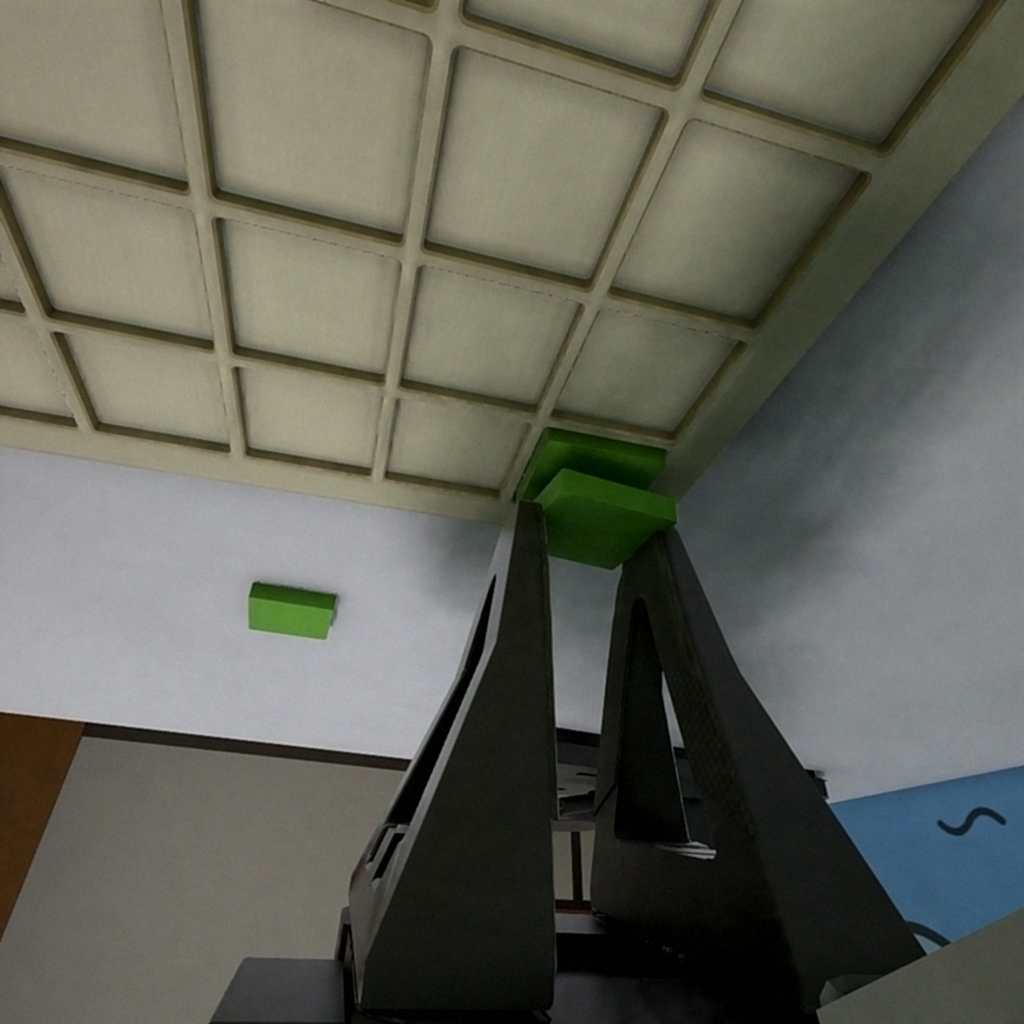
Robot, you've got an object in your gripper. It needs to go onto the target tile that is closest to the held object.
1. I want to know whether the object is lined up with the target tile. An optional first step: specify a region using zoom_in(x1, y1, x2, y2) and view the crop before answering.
zoom_in(470, 360, 730, 620)
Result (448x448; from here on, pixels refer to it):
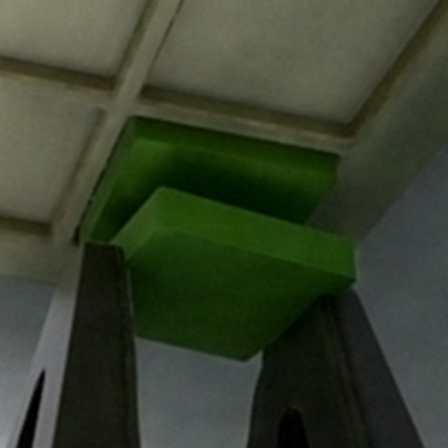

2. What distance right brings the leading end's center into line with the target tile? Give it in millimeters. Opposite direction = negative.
-0.2

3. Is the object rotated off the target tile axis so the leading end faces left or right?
right

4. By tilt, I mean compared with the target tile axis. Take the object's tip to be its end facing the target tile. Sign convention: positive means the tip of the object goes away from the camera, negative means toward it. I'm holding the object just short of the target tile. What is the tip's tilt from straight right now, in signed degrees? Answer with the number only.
-4

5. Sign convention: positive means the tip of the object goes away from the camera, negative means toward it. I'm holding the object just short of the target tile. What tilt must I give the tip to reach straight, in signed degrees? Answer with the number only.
4

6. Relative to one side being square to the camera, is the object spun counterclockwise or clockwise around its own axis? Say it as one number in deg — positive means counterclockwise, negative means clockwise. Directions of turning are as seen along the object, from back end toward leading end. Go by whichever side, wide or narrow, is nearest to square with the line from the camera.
-29

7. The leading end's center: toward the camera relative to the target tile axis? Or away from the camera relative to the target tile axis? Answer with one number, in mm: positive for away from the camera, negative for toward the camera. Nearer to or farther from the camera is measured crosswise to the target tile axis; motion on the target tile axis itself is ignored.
0.0

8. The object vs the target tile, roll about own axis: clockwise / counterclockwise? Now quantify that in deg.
8° clockwise

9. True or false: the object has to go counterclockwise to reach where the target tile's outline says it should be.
True.
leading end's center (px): (206, 263)
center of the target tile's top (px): (201, 221)
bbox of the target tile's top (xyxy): [76, 137, 342, 290]
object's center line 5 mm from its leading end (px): (207, 299)
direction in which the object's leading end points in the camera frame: [0.05, -0.86, 0.50]
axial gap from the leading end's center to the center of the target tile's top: 6.4 mm
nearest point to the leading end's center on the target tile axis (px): (204, 263)
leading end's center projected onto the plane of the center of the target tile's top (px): (203, 221)
